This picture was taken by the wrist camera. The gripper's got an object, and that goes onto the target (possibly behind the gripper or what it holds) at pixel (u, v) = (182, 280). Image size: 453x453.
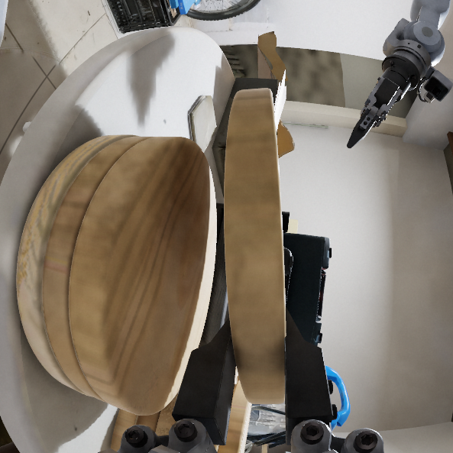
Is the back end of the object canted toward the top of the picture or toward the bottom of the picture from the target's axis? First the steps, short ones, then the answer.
Leading end at (251, 246)
10 mm back along its center line: (266, 246)
If it were straight, that would be at (266, 248)
The difference has a component of 2.3 px toward the top of the picture
At about 1.45 px/mm, that's 2.3 / 1.45 = 1.6 mm
Its back end leans asin(1.6 / 10) = 9° that way, so its leading end points toward the bottom of the picture
=> up
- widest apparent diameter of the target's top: 280 px
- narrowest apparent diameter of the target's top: 108 px
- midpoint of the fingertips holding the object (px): (261, 309)
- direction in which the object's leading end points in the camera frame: [-1.00, 0.05, 0.08]
